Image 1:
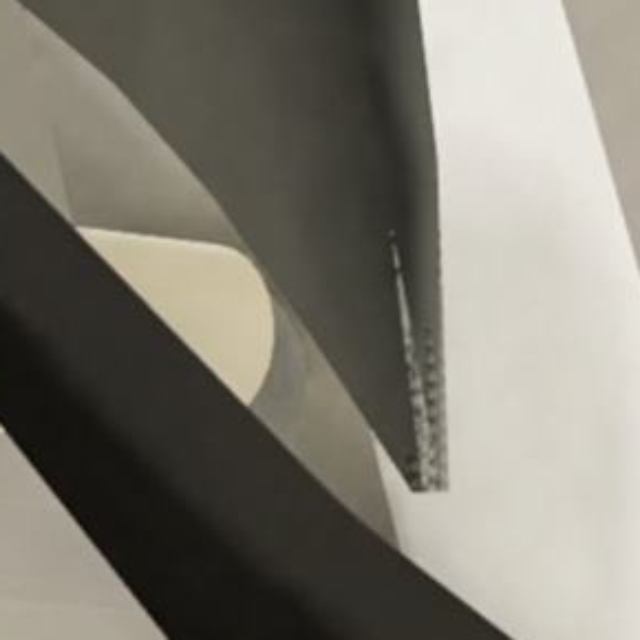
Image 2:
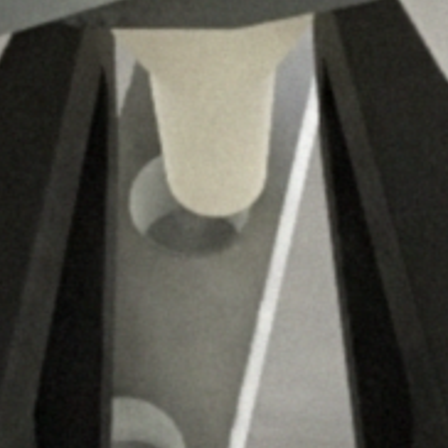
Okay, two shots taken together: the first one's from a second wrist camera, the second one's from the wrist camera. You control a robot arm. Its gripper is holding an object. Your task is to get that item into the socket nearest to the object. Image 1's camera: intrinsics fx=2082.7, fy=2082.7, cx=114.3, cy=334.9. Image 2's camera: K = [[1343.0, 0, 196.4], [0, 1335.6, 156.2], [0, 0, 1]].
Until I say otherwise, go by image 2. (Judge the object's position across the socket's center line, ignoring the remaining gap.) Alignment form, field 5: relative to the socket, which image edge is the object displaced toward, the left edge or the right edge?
Right edge
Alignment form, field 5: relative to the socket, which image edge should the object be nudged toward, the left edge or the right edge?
Left edge
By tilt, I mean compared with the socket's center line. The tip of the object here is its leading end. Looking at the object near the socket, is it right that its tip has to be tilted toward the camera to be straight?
No
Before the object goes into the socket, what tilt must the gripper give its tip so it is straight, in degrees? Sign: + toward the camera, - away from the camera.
-4°
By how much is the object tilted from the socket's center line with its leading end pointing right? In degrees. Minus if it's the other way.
1
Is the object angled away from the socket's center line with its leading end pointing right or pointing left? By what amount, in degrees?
Right, 1°
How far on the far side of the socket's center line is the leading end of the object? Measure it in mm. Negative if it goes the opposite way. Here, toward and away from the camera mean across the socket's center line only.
2
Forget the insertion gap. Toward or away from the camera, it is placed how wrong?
Too far away from the camera
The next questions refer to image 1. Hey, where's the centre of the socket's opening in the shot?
(226, 384)
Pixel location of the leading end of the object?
(212, 333)
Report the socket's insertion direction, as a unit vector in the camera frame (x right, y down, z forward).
[0.74, -0.02, 0.67]
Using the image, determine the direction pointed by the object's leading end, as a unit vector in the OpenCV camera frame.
[0.77, 0.03, 0.63]
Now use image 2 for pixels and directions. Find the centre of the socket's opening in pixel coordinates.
(189, 201)
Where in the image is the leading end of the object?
(216, 174)
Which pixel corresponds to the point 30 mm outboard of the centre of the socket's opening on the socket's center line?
(185, 75)
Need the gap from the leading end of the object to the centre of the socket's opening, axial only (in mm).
3 mm
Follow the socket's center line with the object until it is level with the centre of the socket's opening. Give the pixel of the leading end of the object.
(216, 185)
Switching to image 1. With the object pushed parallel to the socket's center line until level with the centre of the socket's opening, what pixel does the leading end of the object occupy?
(243, 332)
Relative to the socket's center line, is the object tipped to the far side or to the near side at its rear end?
Far side
